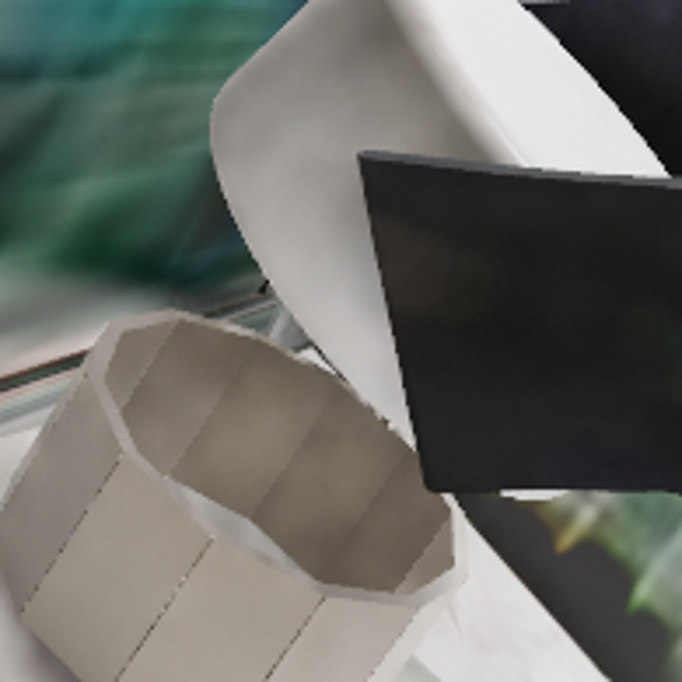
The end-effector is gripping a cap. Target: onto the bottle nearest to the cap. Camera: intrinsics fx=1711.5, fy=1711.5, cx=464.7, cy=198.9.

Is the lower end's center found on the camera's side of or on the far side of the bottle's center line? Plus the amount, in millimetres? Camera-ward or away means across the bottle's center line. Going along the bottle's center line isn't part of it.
0 mm
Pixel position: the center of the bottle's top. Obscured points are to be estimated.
[287, 449]
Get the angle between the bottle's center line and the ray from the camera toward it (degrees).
63°
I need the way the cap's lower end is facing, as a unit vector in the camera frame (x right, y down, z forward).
[-0.73, 0.62, 0.27]
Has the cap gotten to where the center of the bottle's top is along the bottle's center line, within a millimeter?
no
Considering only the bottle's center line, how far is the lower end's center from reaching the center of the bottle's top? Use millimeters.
17 mm
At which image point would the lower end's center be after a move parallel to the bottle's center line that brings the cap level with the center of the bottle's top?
[285, 448]
